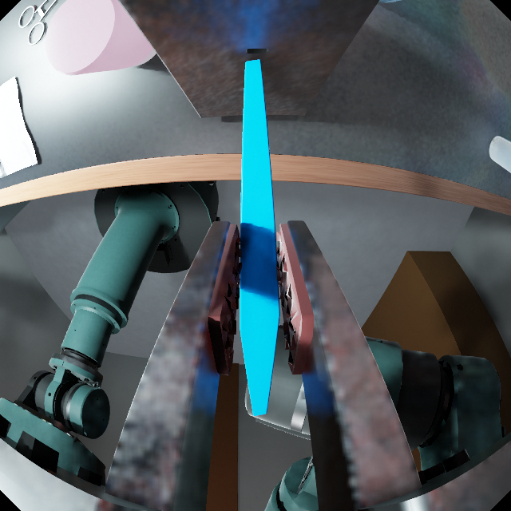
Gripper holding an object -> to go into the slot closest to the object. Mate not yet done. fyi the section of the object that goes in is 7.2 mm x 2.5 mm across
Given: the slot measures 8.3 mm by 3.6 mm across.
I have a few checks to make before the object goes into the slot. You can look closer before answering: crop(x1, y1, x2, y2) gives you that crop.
crop(190, 30, 290, 130)
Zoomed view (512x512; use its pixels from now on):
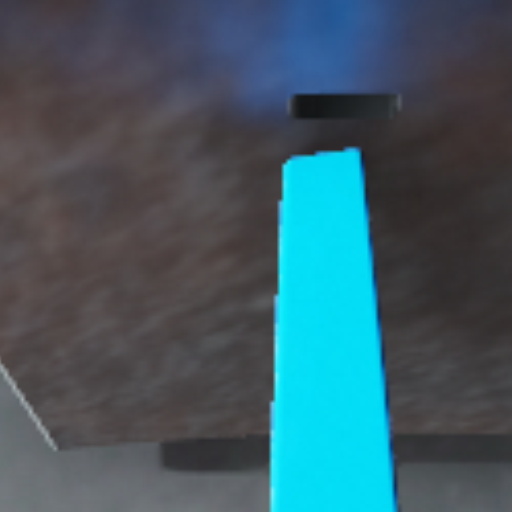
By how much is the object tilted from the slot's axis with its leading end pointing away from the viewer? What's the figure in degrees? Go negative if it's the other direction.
10
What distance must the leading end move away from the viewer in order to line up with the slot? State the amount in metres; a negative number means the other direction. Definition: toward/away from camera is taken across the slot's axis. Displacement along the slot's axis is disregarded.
-0.0029
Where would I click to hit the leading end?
[324, 158]
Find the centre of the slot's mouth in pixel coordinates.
[344, 106]
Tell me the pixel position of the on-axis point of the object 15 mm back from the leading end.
[328, 299]
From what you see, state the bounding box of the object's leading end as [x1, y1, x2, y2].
[284, 147, 364, 169]
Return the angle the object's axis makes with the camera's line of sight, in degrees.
47
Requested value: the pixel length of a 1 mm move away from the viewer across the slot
7.0
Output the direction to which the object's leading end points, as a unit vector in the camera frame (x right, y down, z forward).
[-0.02, -1.00, -0.06]
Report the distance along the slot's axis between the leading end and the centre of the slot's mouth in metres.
0.0034 m
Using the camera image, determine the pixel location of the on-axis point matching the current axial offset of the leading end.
[345, 138]
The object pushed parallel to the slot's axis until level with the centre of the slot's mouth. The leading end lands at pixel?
[323, 125]
